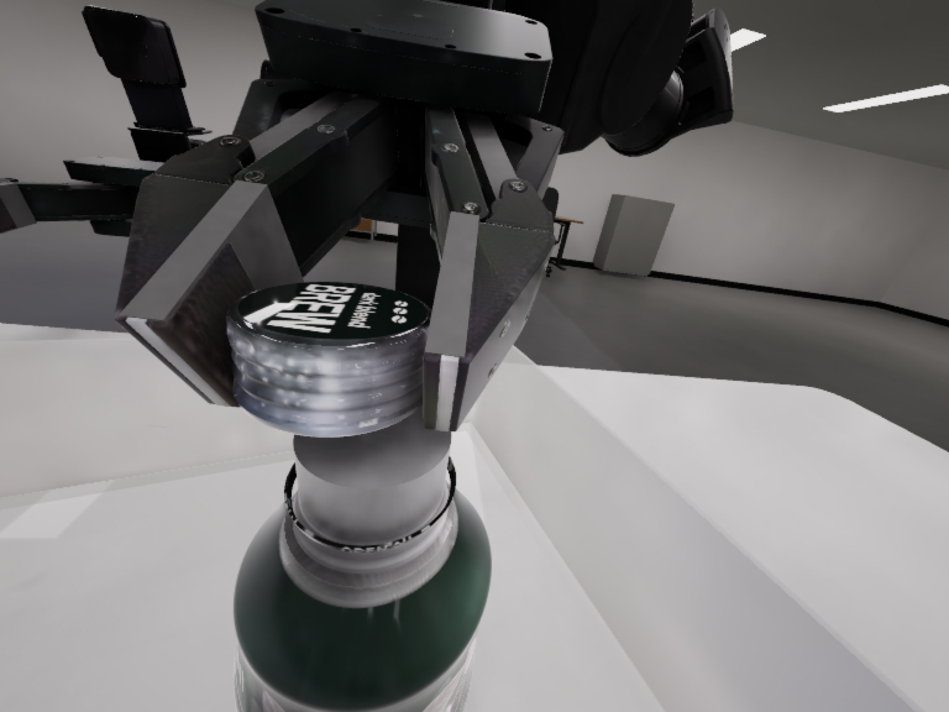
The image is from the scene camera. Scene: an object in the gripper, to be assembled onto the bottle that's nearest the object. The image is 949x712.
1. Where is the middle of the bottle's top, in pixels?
(377, 429)
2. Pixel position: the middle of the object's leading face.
(343, 384)
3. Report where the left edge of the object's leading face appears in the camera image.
(240, 386)
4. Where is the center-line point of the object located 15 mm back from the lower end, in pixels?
(341, 319)
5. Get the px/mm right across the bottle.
4.6
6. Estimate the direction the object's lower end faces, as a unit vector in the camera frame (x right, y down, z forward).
[-0.14, 0.90, 0.42]
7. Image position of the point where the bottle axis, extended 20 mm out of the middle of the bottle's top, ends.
(380, 349)
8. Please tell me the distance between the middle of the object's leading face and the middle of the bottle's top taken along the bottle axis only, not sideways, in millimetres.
9.7 mm
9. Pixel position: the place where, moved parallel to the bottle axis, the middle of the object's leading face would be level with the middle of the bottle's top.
(343, 421)
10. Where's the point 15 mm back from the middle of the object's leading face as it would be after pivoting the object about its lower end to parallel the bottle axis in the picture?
(341, 319)
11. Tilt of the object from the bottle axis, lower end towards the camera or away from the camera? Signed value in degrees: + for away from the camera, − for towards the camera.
-1.1
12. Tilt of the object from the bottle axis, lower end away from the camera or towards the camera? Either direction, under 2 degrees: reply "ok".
ok
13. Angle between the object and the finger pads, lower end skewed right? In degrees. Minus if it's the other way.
-0.3
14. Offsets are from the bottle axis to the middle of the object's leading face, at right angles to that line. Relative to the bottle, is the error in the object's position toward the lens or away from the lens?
Away from the lens
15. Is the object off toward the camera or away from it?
away
